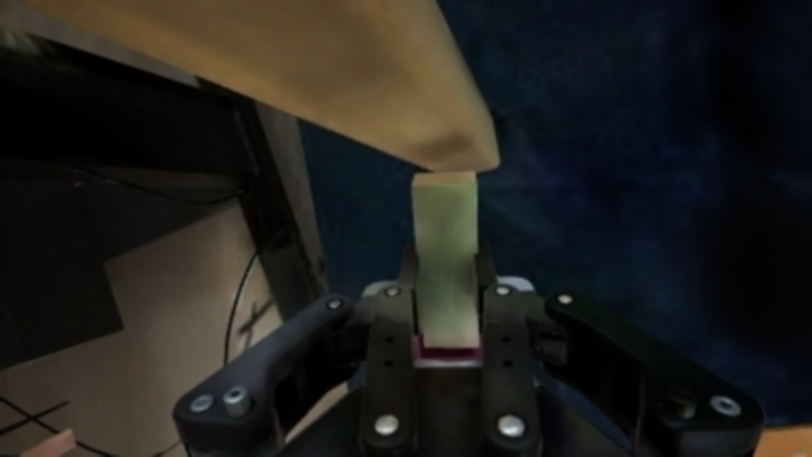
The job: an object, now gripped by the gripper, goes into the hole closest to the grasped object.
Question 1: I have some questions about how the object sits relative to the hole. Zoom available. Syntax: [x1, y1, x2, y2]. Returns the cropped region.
[290, 140, 580, 430]
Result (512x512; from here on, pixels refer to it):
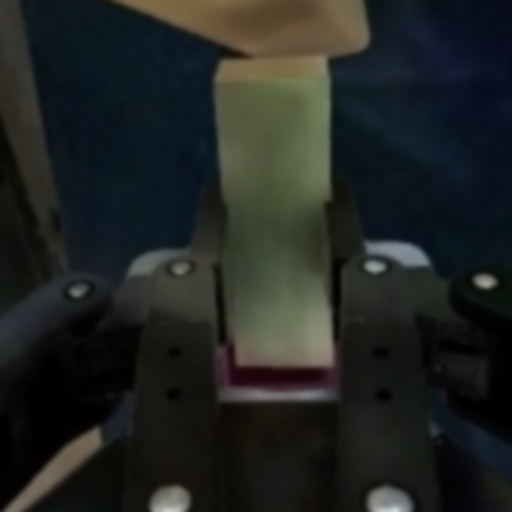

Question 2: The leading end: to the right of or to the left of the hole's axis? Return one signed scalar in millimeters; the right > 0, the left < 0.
3

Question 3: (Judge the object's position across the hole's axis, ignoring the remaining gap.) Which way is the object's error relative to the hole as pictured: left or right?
Right

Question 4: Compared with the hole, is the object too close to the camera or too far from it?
Too far

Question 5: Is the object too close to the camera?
No.

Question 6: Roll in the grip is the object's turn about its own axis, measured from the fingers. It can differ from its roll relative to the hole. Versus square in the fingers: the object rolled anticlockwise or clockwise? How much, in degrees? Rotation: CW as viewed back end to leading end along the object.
2° clockwise
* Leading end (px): [285, 347]
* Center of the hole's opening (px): [275, 362]
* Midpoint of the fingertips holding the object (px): [278, 217]
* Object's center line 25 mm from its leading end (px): [281, 265]
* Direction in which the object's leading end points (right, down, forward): [0.08, 0.91, 0.41]
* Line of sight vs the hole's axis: 50°
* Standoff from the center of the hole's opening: 2 mm
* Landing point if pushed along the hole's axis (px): [285, 355]
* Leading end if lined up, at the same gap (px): [274, 355]
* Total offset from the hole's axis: 4 mm
